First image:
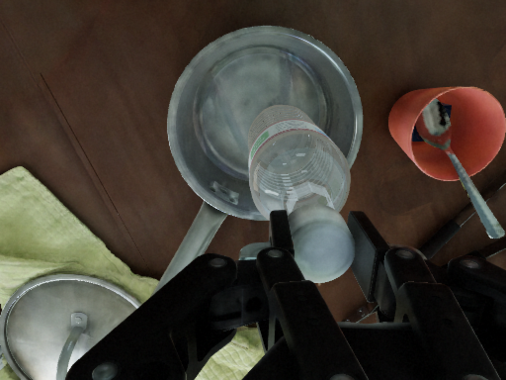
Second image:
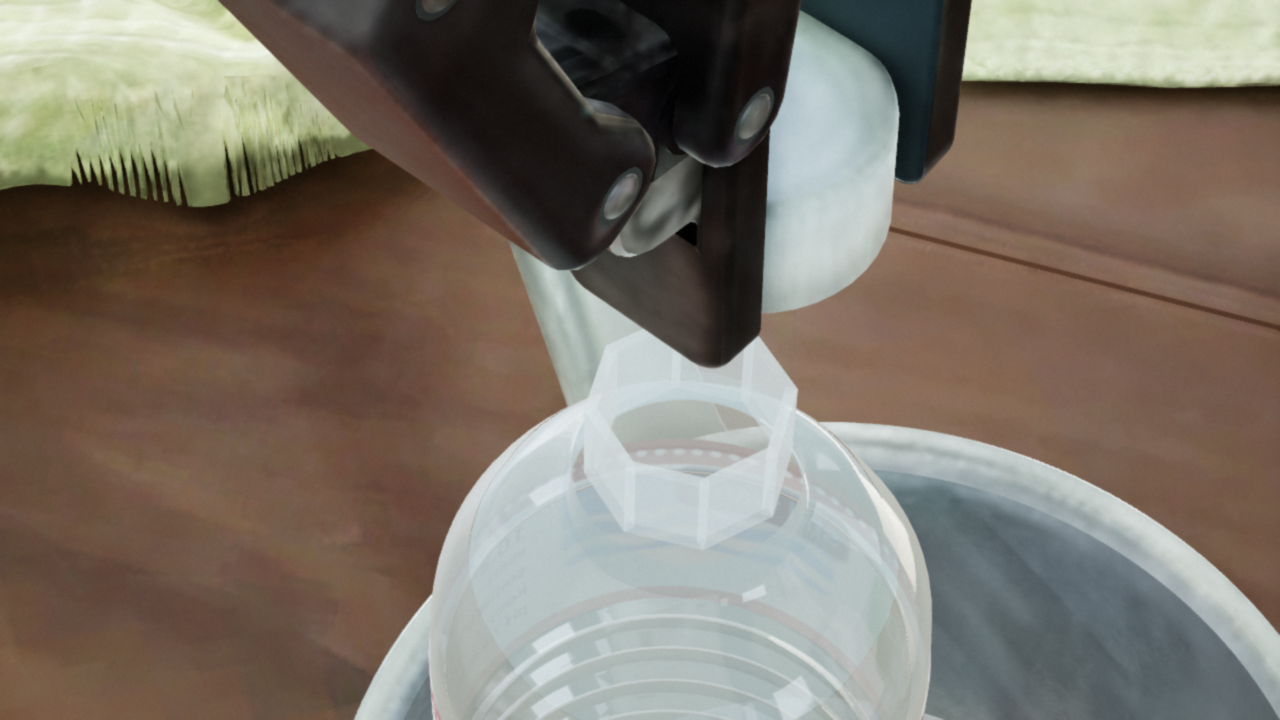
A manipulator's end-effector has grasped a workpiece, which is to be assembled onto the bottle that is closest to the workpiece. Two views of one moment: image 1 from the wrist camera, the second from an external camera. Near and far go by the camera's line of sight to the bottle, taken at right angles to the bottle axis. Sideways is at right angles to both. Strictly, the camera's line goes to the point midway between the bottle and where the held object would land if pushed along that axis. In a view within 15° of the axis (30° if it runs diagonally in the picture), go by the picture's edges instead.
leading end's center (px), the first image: [313, 234]
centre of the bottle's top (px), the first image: [312, 211]
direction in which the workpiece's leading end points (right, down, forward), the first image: [-0.02, -0.34, 0.94]
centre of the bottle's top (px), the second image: [690, 399]
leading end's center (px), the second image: [751, 203]
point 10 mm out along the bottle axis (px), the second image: [693, 347]
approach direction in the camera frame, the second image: [-0.01, 0.59, 0.81]
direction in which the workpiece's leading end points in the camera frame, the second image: [-0.01, 0.59, 0.81]
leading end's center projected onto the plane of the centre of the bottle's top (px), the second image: [739, 385]
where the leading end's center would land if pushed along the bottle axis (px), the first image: [302, 206]

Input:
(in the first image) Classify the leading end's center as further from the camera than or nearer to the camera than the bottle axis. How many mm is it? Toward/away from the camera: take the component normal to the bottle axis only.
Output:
5 mm nearer

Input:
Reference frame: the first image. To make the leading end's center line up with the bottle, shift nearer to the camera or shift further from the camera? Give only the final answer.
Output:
further
